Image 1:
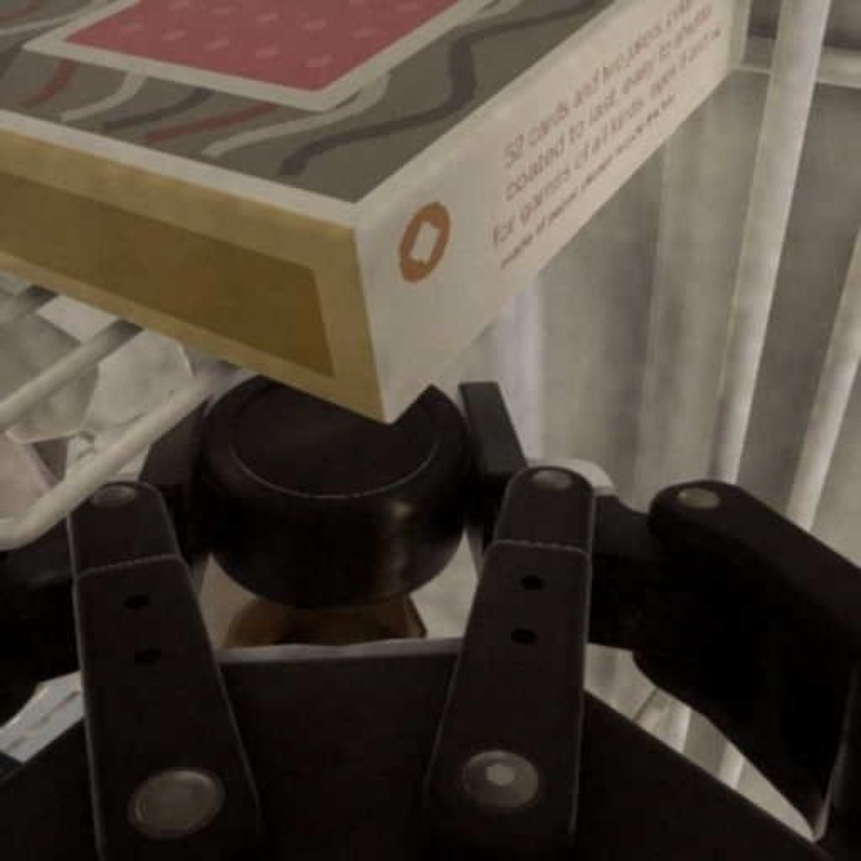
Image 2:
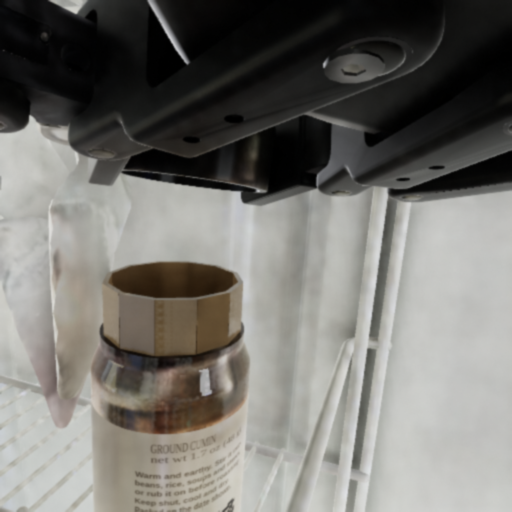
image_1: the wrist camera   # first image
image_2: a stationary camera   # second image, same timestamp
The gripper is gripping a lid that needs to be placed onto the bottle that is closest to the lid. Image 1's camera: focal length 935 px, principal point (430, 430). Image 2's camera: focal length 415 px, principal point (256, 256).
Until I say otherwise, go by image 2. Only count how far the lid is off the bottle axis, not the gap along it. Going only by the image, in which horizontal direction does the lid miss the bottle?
Rightward

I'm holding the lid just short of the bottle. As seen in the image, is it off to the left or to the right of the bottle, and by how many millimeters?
To the right, 4.2 mm

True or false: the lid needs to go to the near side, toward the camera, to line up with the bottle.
True

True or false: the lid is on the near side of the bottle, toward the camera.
False

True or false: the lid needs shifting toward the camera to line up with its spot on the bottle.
True

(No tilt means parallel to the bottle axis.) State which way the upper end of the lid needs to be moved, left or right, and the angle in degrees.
Left, 5 degrees

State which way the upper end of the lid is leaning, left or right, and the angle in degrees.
Right, 5 degrees

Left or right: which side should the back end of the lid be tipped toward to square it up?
Left

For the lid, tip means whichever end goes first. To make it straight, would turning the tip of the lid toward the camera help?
No

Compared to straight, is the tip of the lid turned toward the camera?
Yes

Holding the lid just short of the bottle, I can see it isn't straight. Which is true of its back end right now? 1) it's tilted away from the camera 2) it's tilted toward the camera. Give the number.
1
